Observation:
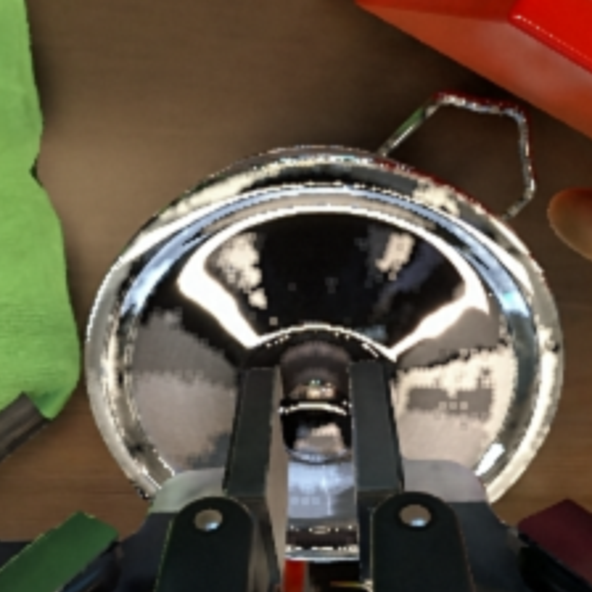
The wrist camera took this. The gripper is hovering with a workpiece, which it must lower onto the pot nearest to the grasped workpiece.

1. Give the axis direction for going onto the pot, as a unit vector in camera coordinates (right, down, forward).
[-0.05, -0.53, 0.85]

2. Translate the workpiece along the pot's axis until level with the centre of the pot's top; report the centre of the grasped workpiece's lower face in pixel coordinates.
(298, 325)

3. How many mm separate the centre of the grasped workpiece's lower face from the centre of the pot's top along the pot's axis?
31 mm

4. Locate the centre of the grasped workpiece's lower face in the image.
(315, 392)

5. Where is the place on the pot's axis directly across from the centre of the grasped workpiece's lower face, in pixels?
(325, 414)

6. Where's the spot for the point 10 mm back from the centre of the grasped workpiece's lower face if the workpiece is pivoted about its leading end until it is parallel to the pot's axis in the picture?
(322, 420)

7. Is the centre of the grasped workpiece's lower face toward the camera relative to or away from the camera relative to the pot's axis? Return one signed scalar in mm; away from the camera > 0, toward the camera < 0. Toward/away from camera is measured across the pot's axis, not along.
-6

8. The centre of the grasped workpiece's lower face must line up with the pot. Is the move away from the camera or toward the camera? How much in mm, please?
Away, 6 mm

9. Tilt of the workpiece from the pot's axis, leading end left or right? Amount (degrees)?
Right, 7 degrees

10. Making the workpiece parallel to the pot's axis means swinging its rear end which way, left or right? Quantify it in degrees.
Right, 7 degrees

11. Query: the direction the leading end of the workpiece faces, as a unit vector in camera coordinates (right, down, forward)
[0.08, -0.53, 0.84]

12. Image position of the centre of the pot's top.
(307, 344)
